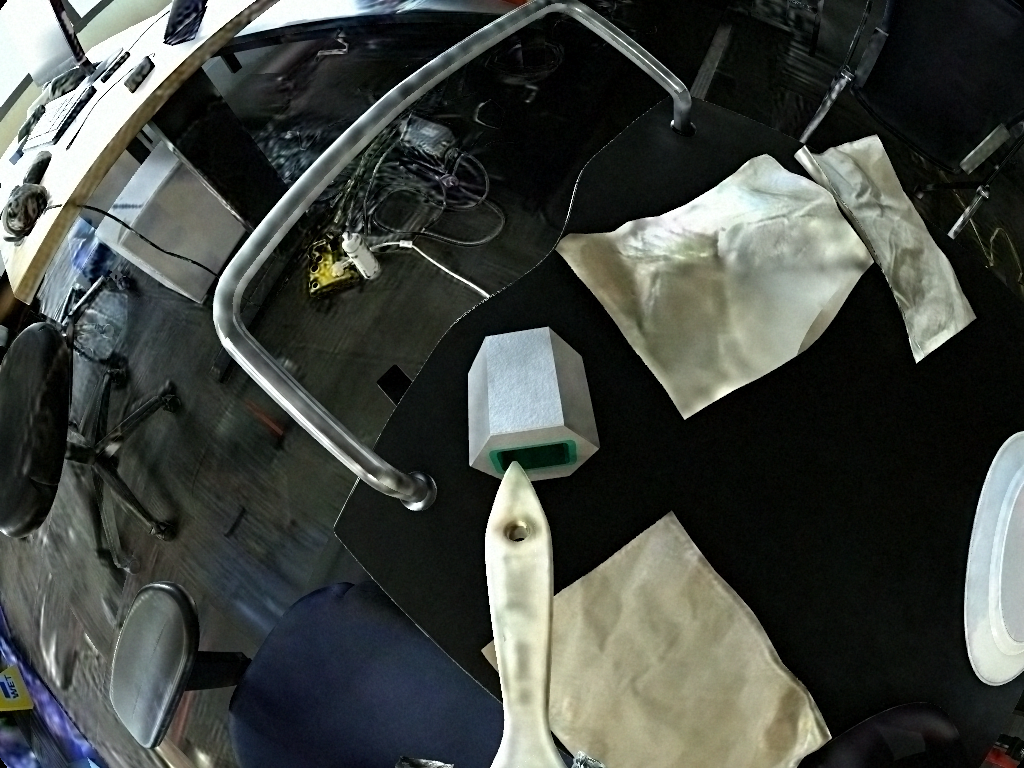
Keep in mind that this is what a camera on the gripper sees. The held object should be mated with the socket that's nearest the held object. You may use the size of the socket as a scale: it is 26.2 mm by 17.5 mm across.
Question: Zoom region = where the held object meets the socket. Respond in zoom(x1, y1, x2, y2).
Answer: zoom(370, 410, 680, 720)
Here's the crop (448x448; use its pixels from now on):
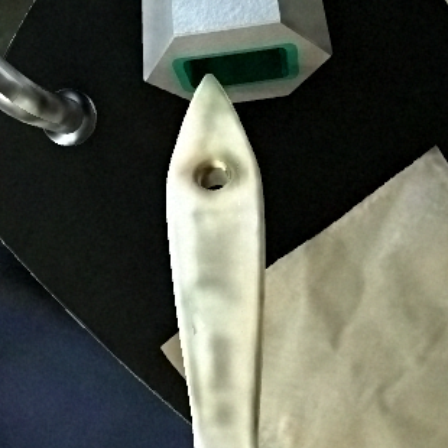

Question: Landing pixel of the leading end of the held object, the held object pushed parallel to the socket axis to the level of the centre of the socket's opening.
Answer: x=210, y=74

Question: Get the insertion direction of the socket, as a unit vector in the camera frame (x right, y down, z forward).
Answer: [-0.07, -0.80, 0.59]

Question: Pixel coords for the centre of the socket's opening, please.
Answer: x=237, y=69

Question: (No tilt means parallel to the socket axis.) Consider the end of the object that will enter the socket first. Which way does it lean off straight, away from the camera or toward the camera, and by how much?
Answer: Away from the camera, 12°

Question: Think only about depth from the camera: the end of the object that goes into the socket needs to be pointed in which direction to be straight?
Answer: Toward the camera

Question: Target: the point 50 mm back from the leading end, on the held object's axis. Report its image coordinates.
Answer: x=220, y=271

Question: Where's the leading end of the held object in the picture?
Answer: x=210, y=85

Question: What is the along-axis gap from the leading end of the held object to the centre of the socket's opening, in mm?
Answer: 3.2 mm

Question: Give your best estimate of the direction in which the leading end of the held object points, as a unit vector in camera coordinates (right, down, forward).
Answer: [-0.04, -0.66, 0.75]

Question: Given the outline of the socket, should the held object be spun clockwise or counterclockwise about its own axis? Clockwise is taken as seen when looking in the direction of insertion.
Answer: Counterclockwise

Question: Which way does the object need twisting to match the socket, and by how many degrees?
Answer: Counterclockwise, 3°

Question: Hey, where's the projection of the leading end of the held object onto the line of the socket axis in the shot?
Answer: x=238, y=80

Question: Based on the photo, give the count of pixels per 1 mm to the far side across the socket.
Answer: 1.7

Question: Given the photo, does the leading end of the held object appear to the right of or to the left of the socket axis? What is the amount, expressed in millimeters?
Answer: Left, 7.2 mm
